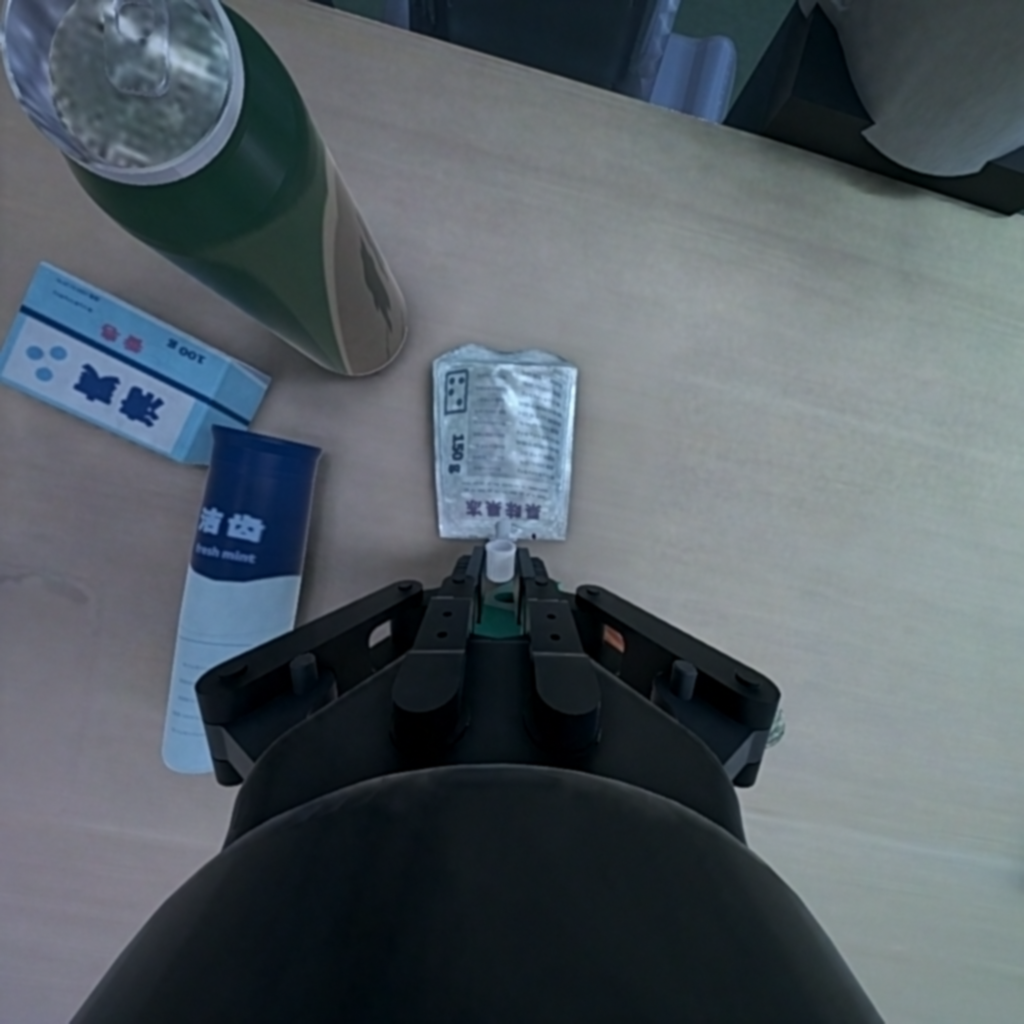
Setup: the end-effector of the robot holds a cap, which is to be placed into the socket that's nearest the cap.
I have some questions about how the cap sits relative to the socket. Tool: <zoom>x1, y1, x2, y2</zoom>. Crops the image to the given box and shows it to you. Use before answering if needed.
<zoom>440, 520, 550, 630</zoom>
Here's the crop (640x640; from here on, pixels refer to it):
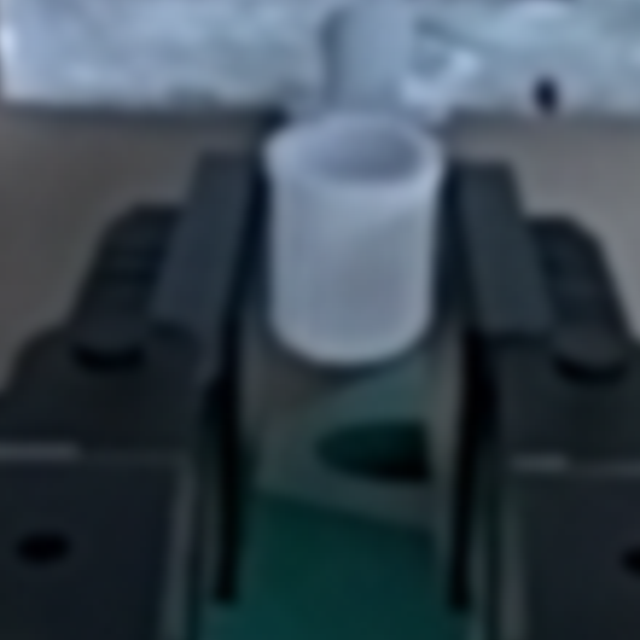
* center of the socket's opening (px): (406, 450)
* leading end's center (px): (348, 327)
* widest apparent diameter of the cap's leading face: 159 px
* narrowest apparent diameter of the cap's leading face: 83 px
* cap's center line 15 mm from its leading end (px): (353, 172)
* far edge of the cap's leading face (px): (350, 287)
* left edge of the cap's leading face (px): (268, 324)
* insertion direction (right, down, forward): [-0.03, 1.00, 0.07]
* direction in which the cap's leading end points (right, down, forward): [-0.04, 0.95, 0.32]
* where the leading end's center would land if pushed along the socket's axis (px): (344, 450)
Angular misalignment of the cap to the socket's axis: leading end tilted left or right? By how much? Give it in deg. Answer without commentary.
left, 0.4 degrees
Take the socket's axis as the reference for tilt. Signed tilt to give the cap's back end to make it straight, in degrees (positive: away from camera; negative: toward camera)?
+14.7°
